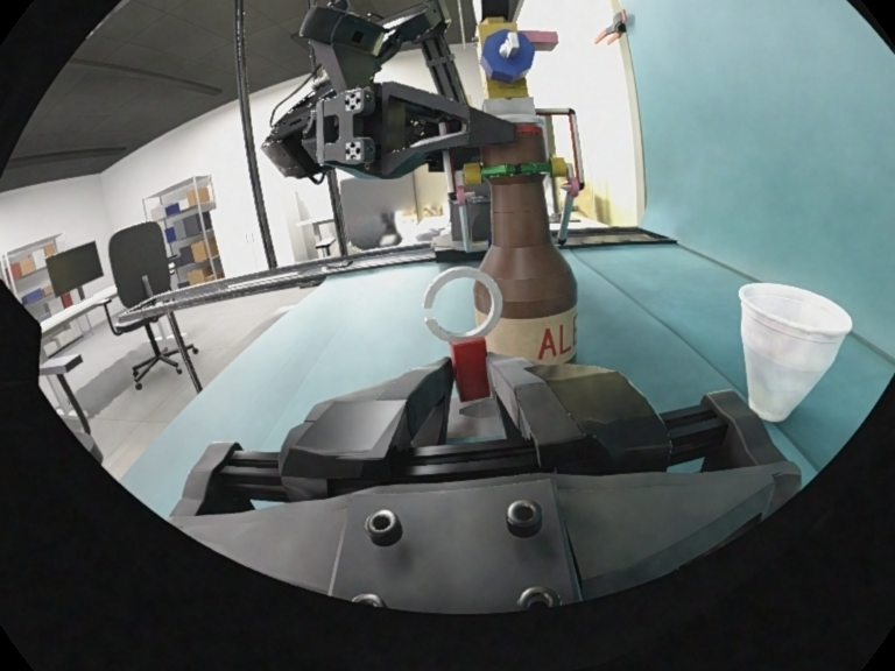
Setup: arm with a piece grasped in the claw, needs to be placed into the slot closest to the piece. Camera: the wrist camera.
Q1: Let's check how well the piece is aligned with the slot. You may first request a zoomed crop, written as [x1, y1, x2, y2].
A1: [350, 220, 600, 470]
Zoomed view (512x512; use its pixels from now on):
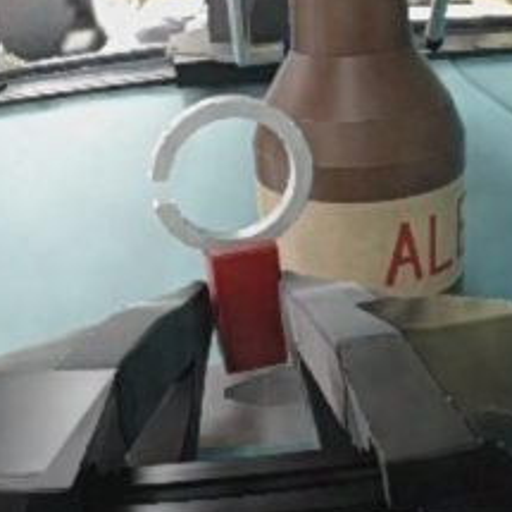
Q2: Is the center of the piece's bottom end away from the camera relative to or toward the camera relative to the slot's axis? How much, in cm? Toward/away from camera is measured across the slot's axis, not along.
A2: Away, 0.8 cm
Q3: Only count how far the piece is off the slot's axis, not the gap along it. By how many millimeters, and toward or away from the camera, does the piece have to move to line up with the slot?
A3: 8 mm toward the camera.
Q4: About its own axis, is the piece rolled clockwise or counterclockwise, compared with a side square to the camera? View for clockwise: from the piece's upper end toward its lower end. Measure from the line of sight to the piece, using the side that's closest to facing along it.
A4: Counterclockwise
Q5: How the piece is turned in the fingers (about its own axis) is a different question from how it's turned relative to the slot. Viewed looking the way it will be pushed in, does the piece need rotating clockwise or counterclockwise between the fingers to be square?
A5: clockwise
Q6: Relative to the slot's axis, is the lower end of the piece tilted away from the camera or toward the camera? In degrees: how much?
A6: Away, 1.4°
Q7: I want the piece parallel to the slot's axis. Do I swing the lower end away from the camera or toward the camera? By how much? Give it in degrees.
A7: Toward, 1.4°
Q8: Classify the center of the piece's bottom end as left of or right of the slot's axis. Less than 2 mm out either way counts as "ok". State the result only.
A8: Left
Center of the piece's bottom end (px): x=253, y=358
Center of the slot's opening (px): x=292, y=387
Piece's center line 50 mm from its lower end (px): x=226, y=137
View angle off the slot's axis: 54.3°
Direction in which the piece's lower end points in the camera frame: [0.13, 0.90, 0.42]
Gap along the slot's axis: 0.3 cm
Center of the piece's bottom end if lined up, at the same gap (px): x=291, y=376
